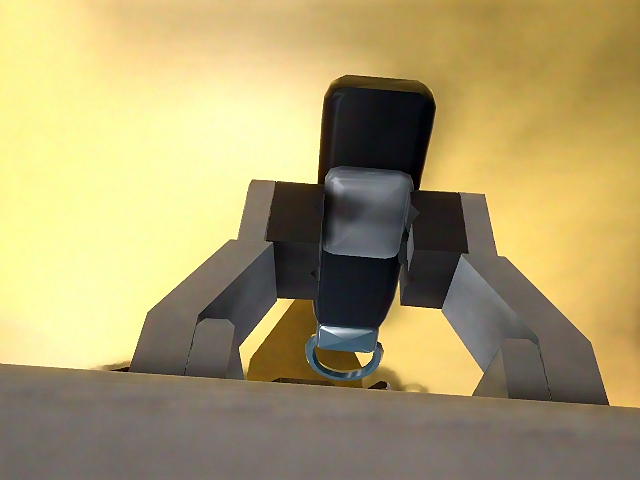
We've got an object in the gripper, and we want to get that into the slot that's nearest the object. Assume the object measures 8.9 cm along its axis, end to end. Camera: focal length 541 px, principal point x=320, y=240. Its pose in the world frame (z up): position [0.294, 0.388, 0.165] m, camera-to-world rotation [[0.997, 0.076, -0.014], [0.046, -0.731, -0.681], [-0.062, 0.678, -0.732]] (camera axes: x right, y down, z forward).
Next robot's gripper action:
Move the object 10.4 mm left and 2.8 mm away from the camera. Then push it straight in.
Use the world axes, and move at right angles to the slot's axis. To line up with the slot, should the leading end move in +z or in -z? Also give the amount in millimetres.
-z, 3.0 mm
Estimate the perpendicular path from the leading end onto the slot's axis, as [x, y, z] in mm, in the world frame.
[-10.4, 0.0, -3.0]
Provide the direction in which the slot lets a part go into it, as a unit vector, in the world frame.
[0.00, -1.00, 0.00]
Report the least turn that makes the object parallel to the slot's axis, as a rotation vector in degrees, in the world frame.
[1, 0, 0]
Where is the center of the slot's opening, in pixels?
x=303, y=391
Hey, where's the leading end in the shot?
x=340, y=378
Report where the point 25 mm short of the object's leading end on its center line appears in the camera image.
x=348, y=322
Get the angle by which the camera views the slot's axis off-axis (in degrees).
31.5°
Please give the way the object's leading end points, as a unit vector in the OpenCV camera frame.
[-0.05, 0.74, 0.67]
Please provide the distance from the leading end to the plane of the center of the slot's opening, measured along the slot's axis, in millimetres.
13.0 mm
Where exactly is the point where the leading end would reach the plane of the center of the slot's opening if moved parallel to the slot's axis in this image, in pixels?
x=337, y=402
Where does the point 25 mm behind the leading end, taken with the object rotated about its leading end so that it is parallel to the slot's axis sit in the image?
x=347, y=322
